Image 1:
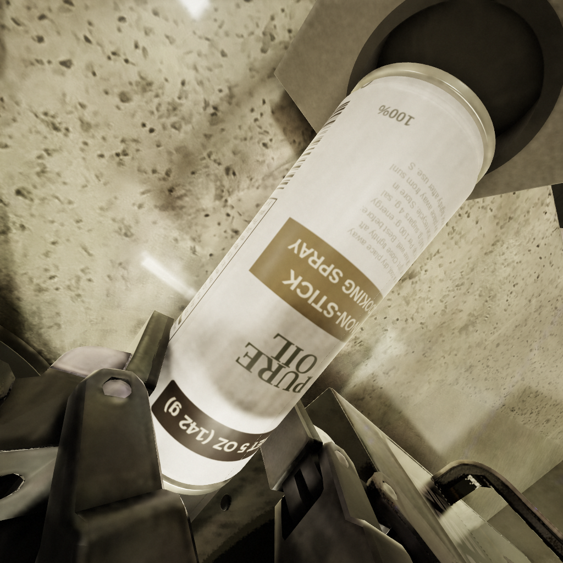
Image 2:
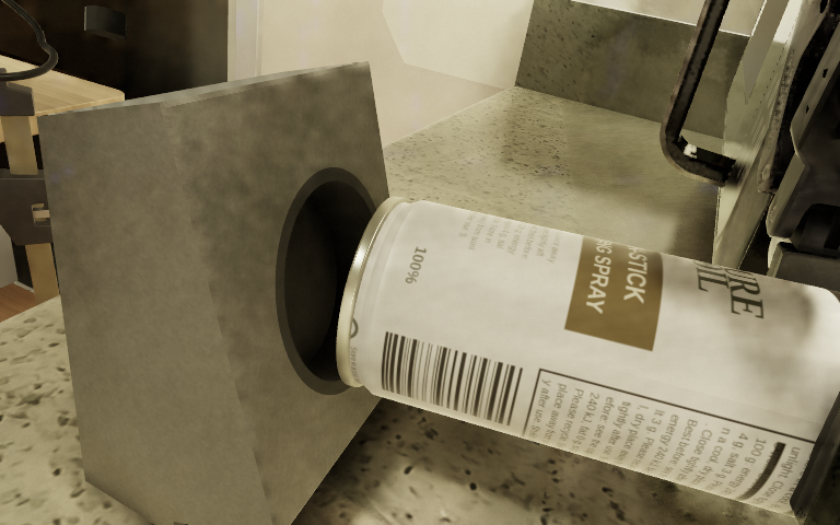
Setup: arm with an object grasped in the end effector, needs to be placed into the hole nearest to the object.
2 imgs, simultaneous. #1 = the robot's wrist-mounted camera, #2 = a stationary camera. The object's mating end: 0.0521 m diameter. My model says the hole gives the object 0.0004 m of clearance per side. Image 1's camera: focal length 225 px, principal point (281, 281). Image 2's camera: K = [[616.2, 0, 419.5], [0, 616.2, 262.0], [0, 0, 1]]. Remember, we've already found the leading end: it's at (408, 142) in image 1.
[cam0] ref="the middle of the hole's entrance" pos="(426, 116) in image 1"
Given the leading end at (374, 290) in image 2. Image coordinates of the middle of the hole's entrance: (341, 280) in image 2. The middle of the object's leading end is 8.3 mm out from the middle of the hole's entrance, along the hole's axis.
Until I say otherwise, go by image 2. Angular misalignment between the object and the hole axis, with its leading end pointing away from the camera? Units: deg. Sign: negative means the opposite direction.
-10

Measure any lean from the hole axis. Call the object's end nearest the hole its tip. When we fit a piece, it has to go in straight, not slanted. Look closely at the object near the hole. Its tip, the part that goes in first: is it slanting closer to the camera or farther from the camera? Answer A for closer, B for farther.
A

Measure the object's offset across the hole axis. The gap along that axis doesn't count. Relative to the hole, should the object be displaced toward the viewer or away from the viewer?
Toward the viewer

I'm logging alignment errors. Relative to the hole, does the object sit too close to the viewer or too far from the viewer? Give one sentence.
It sits too far from the viewer.
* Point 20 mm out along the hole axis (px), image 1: (399, 157)
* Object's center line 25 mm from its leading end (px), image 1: (361, 201)
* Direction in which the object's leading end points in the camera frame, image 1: [0.62, -0.78, -0.07]
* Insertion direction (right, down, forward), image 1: [0.56, -0.80, 0.21]
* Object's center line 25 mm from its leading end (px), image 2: (465, 313)
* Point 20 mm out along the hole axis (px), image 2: (410, 281)
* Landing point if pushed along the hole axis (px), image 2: (346, 289)
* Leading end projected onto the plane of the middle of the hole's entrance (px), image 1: (418, 126)

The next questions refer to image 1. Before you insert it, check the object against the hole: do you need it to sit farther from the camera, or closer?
Closer

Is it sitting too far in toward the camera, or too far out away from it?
Too far out away from it
